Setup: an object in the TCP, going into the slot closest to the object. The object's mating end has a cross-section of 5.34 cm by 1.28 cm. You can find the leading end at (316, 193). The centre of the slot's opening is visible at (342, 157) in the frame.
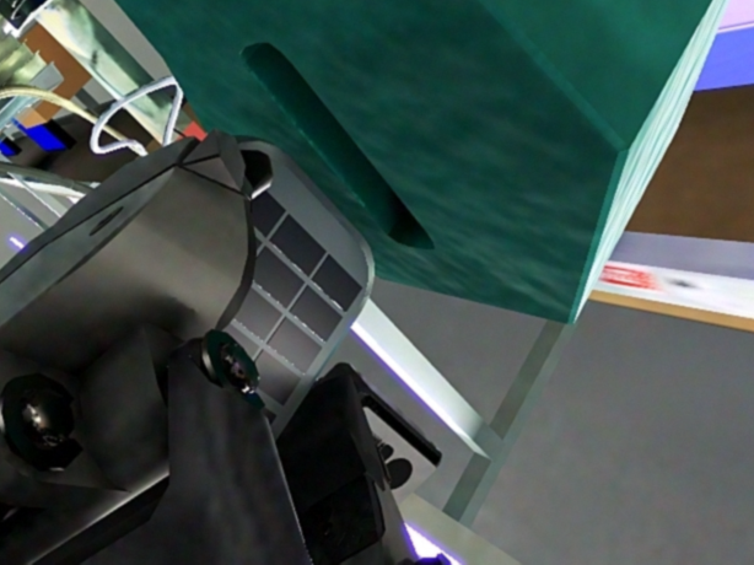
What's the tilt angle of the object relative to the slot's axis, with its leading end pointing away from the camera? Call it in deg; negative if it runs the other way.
-4

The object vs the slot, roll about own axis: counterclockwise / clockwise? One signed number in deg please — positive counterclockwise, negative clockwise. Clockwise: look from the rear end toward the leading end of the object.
-5

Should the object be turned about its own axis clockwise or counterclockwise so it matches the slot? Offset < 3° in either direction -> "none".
Counterclockwise

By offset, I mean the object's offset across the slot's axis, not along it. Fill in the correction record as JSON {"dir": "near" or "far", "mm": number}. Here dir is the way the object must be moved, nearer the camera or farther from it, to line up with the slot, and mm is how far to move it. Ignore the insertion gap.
{"dir": "near", "mm": 18.8}

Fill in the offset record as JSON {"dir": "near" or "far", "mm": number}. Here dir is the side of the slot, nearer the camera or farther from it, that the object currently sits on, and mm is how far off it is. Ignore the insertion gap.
{"dir": "far", "mm": 18.8}
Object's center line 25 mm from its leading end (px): (248, 286)
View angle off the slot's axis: 65°
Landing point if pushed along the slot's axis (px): (320, 187)
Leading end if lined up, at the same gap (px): (338, 163)
